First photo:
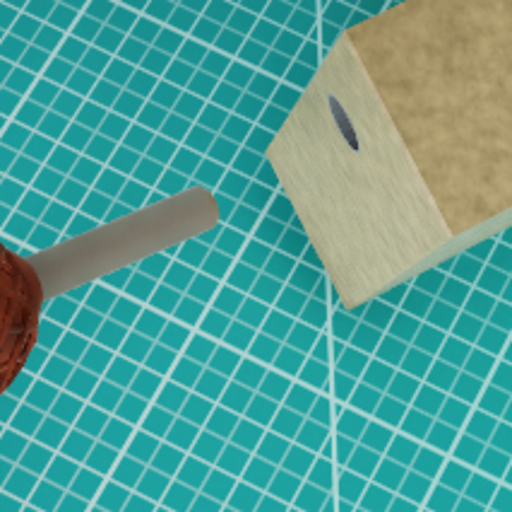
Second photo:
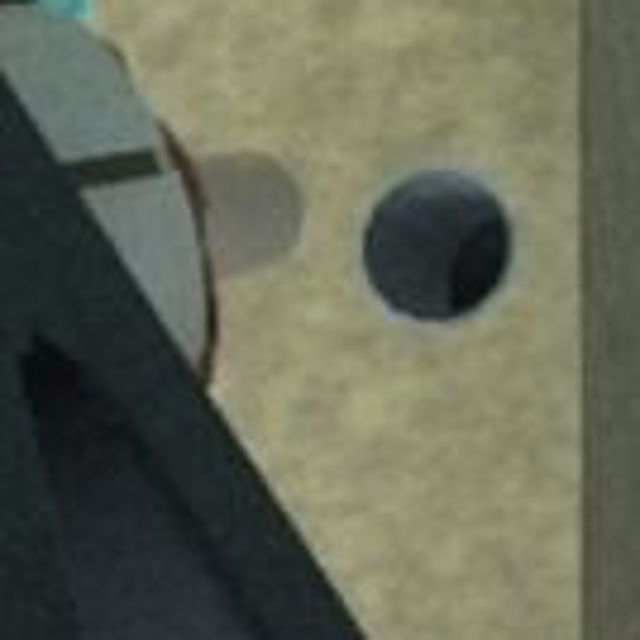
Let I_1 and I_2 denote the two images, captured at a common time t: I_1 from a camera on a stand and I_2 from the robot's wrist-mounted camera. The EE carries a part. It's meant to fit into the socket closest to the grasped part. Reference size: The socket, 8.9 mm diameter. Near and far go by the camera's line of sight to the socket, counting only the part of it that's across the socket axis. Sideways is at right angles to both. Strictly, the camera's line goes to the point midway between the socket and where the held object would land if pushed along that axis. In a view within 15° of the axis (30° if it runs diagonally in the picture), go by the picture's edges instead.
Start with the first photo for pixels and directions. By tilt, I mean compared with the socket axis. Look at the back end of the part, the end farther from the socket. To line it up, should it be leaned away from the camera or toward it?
Away

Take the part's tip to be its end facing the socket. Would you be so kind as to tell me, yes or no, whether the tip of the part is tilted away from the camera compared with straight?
Yes

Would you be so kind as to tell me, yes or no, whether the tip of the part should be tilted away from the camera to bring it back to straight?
No

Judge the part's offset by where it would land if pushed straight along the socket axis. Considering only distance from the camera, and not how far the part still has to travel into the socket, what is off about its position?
It is too close to the camera

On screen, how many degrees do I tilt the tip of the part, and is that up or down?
3°, up

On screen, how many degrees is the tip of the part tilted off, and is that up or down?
3°, down

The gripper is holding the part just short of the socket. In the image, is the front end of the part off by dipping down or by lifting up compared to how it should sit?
down

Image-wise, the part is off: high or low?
Low

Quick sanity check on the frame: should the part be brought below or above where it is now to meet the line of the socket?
Above

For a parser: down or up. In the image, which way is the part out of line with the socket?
down
